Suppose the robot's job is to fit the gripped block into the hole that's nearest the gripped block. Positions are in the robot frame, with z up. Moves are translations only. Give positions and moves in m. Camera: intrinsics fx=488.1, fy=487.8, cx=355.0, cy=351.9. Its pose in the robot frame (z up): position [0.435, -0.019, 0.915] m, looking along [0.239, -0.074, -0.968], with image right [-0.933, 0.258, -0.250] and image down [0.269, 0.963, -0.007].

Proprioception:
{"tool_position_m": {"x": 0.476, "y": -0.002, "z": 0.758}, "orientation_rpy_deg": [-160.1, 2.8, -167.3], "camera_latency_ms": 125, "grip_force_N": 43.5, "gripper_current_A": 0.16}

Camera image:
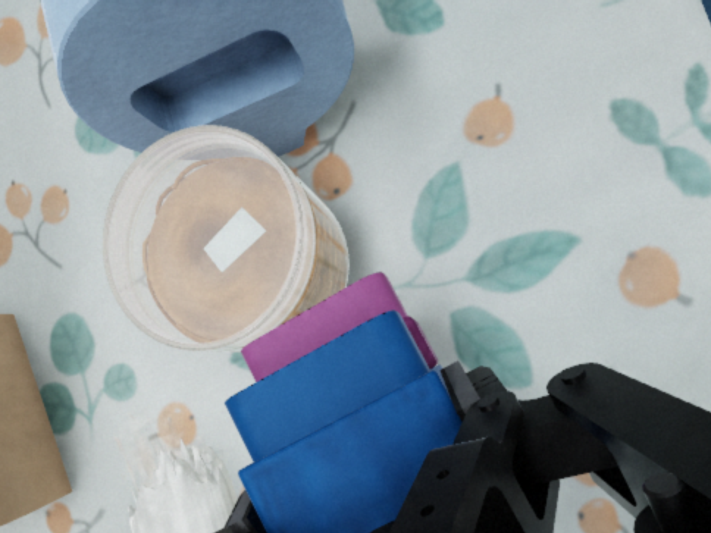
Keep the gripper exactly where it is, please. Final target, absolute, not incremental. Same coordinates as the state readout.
{"x": 0.476, "y": -0.002, "z": 0.758}
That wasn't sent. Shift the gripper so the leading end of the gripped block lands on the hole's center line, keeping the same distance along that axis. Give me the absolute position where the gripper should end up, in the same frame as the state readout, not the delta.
{"x": 0.488, "y": -0.002, "z": 0.764}
